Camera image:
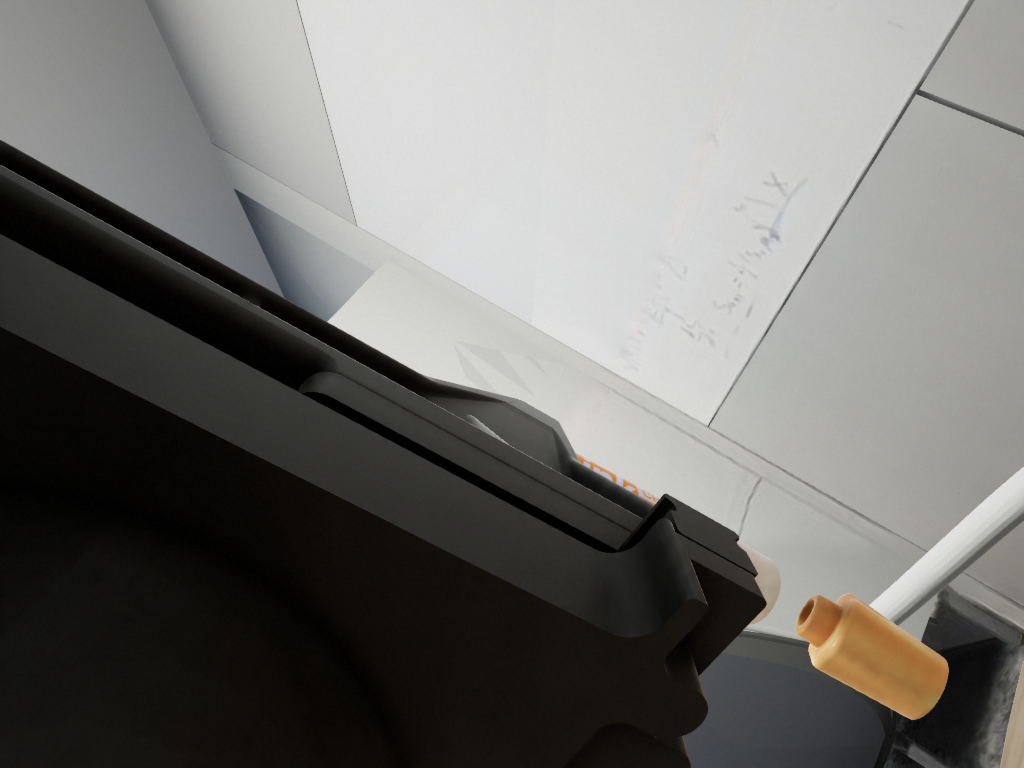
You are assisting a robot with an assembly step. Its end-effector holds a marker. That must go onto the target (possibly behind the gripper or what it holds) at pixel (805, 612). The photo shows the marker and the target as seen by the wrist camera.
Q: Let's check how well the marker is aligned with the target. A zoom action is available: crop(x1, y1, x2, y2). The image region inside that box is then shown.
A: crop(690, 530, 830, 670)
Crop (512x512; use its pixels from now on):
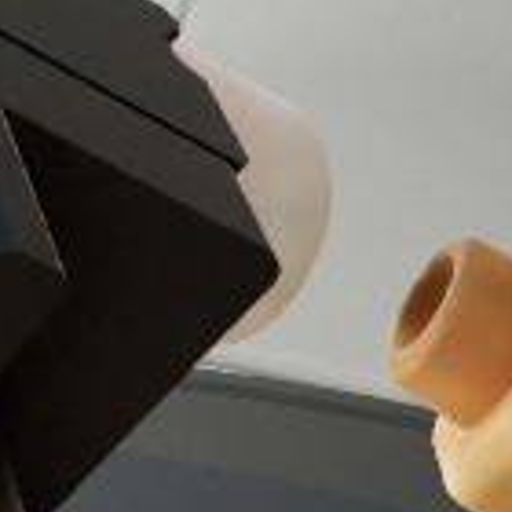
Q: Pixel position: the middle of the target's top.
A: (424, 302)
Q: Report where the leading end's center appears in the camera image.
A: (236, 221)
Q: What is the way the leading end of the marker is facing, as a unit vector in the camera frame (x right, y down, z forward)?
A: [0.85, 0.47, 0.23]
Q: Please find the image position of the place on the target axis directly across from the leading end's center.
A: (264, 202)
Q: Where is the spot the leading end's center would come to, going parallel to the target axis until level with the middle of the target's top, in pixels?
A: (391, 319)
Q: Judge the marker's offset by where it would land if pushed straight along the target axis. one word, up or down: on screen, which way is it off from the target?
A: down
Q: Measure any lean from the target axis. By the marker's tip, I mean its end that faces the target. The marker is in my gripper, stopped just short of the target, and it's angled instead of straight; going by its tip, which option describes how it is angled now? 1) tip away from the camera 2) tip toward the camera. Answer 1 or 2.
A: 1
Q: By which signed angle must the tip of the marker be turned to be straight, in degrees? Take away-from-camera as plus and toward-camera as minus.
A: -29°
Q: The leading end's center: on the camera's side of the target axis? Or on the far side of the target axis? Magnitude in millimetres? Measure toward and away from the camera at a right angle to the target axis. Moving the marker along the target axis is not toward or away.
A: Far side, 5.0 mm
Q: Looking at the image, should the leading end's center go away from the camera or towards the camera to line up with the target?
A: Towards
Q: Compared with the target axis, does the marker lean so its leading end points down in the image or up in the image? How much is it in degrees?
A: Up, 4°
